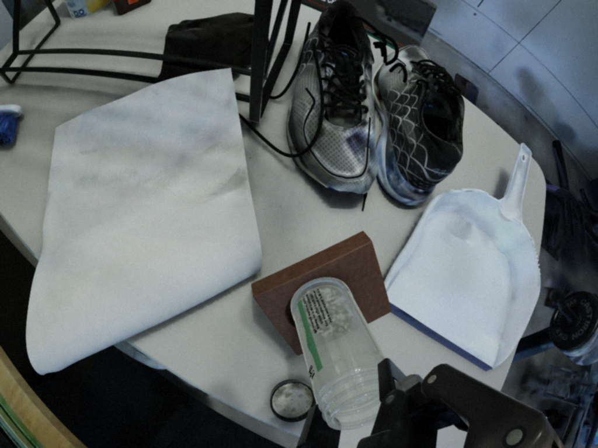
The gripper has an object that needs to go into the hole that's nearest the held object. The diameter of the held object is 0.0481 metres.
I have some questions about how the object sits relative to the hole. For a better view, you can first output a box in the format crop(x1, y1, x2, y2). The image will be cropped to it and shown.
crop(180, 188, 440, 448)
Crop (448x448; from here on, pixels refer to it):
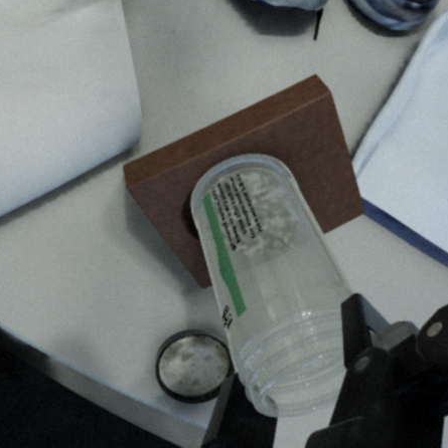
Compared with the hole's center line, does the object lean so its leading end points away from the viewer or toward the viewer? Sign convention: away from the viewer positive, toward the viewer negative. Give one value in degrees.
2
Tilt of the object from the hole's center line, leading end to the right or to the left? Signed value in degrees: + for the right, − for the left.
1
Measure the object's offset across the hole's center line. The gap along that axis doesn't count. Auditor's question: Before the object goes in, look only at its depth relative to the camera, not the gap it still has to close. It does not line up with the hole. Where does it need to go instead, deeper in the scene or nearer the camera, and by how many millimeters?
Deeper in the scene, 7.8 mm
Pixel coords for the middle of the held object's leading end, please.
(242, 195)
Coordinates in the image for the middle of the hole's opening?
(233, 207)
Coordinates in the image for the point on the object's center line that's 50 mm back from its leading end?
(275, 277)
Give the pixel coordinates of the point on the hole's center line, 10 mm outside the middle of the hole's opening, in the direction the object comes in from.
(239, 222)
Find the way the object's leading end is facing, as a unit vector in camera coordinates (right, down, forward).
[-0.19, -0.42, 0.89]
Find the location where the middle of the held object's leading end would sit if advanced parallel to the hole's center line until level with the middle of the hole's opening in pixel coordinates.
(241, 192)
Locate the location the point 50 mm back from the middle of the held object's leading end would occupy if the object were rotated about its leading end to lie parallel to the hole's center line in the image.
(278, 278)
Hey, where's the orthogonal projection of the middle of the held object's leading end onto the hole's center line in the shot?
(235, 210)
